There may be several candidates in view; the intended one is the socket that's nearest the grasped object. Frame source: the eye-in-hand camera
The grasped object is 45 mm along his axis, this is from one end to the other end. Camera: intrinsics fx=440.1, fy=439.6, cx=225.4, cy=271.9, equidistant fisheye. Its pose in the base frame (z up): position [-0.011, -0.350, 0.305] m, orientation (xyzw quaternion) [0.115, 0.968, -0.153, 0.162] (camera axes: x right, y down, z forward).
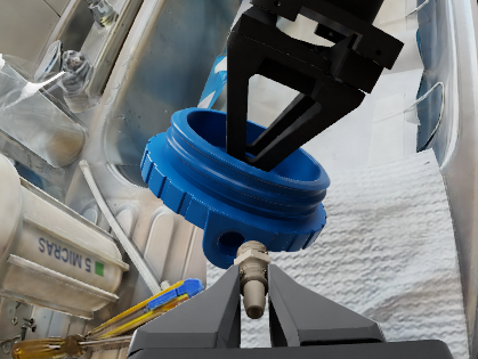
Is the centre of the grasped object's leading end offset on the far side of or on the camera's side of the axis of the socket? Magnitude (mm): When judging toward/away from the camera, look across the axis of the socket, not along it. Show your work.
Leading end at [252, 254], socket at [232, 246]
Gap along the axis ≈ 17.8 mm
Pushed straight in, it lands at [250, 233]
Its miss has a component of 12.3 px towards the camera
Scale that way ≈ 1.85 px/mm
Offset = 12.3 / 1.85 = 6.6 mm
Final answer: camera's side, 6.6 mm
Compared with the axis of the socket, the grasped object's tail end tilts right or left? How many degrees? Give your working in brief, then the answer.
Leading end at [252, 254]
30 mm back along its center line: [254, 290]
If it were straight, that would be at [256, 299]
The difference has a component of 2.1 px left
At about 2.73 px/mm, that's 2.1 / 2.73 = 0.8 mm
Its tail end leans asin(0.8 / 30) = 2° that way, so its leading end points right
Final answer: left, 2 degrees
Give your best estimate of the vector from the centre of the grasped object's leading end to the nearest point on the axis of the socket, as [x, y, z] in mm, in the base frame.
[10.5, 2.6, -2.4]
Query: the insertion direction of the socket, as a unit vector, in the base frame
[0.07, -0.81, -0.58]
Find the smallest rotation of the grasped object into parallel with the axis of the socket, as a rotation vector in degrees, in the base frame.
[-8, 0, -1]
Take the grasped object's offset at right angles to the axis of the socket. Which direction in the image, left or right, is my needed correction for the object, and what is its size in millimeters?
Left, 8.8 mm
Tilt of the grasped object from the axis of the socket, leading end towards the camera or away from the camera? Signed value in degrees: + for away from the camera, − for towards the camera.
8
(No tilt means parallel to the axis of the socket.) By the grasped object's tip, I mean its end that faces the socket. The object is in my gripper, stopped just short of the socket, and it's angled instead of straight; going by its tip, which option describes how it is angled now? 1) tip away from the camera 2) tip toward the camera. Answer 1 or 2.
1
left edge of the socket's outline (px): [213, 247]
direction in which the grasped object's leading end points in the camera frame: [0.03, -0.47, 0.88]
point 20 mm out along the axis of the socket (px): [232, 271]
